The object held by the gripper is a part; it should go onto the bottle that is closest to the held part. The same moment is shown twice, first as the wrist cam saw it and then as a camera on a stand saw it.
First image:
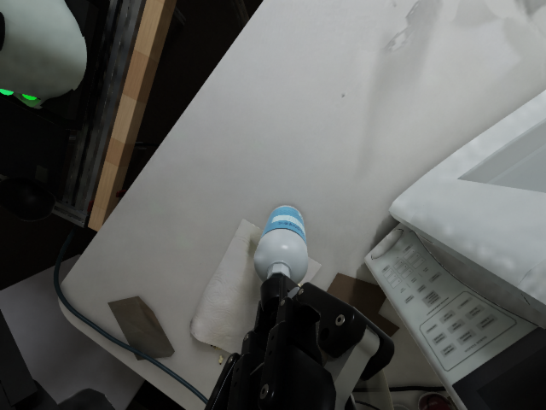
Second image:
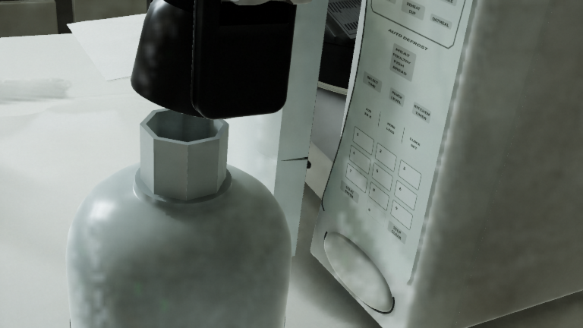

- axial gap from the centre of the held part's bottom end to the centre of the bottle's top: 8.7 mm
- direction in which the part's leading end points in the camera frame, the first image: [-0.13, -0.36, 0.92]
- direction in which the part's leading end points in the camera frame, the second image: [-0.31, 0.89, 0.33]
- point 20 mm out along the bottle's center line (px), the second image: x=186, y=49
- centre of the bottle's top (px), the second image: x=185, y=124

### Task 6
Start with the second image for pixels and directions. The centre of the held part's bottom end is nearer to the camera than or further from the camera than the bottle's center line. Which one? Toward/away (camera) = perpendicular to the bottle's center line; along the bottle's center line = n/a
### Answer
nearer
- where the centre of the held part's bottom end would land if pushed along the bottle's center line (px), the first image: x=275, y=283
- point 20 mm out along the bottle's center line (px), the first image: x=276, y=294
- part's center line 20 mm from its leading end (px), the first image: x=277, y=305
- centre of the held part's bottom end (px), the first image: x=274, y=288
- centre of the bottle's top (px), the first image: x=278, y=281
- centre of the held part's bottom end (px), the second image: x=185, y=98
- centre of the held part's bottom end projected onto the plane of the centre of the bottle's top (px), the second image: x=184, y=130

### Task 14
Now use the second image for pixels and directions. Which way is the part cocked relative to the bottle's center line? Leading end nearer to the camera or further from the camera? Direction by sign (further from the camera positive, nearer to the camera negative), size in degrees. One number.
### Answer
-7.5

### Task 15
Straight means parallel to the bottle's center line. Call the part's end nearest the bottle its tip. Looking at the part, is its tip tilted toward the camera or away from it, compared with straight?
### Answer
toward

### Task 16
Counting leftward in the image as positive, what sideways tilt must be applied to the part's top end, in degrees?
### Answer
13.2°

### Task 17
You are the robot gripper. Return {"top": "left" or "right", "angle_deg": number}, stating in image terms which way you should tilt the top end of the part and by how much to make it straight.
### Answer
{"top": "left", "angle_deg": 13.2}

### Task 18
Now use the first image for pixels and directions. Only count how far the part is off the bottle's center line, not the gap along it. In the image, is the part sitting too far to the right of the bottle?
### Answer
No
